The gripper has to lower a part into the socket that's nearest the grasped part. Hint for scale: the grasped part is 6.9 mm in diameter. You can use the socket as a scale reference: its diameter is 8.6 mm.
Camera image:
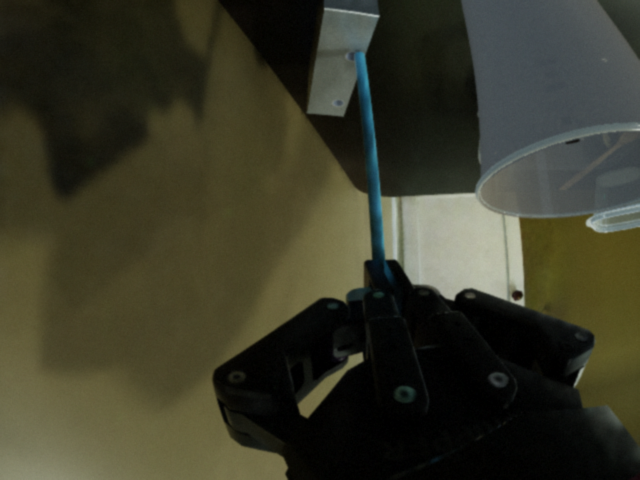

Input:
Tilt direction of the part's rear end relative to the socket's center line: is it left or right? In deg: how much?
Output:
4 degrees right
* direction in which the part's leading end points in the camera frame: [-0.04, -0.99, 0.11]

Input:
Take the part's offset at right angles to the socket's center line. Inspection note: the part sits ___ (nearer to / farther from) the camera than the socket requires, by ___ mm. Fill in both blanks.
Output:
Nearer to, 3.5 mm
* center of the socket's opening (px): (352, 56)
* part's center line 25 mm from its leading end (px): (363, 85)
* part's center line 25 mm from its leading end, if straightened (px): (360, 83)
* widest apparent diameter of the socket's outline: 13 px
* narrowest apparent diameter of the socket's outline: 8 px

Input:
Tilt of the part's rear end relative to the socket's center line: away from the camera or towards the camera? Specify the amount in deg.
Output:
5 degrees away

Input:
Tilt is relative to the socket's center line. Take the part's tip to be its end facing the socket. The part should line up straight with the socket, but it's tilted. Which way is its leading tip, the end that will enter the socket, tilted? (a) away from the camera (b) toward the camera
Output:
b
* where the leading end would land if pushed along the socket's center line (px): (359, 52)
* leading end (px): (359, 54)
